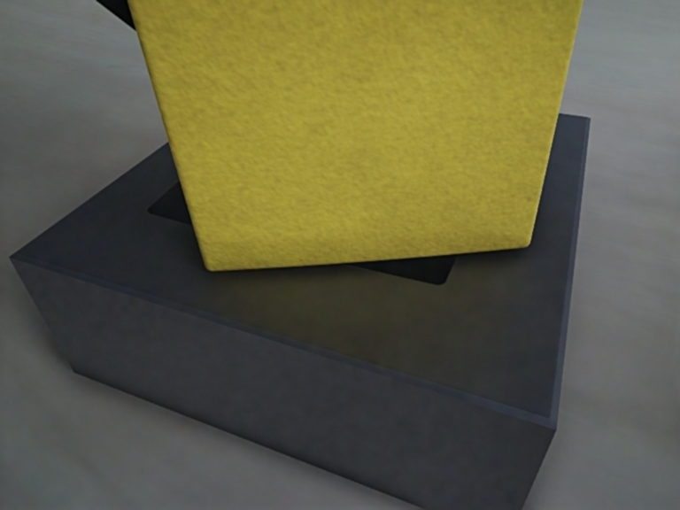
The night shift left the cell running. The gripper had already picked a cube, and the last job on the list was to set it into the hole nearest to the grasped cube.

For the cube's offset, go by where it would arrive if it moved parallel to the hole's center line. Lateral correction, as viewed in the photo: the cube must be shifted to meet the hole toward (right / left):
Left

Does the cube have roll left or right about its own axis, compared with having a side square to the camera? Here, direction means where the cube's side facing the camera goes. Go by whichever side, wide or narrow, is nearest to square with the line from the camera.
right

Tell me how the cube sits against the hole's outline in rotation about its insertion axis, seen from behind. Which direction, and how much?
Counterclockwise, 26 degrees

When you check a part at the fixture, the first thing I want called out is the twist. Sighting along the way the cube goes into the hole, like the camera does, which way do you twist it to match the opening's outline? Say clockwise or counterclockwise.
clockwise

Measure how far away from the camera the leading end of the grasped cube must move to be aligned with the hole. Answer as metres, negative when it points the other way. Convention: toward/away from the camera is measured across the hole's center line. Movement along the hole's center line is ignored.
+0.006

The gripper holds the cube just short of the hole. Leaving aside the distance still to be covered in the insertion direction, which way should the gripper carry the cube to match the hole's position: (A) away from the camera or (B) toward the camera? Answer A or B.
A

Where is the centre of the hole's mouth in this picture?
(342, 166)

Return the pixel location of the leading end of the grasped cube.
(354, 177)

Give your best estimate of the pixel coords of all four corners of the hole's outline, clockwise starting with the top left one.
(140, 212), (281, 95), (507, 129), (447, 290)

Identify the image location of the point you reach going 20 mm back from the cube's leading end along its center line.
(352, 93)

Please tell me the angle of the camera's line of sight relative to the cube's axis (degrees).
59

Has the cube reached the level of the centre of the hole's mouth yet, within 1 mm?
yes

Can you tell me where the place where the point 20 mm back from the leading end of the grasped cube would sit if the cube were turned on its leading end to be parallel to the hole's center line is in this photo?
(354, 93)

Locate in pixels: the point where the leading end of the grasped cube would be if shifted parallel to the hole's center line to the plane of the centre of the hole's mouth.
(354, 180)
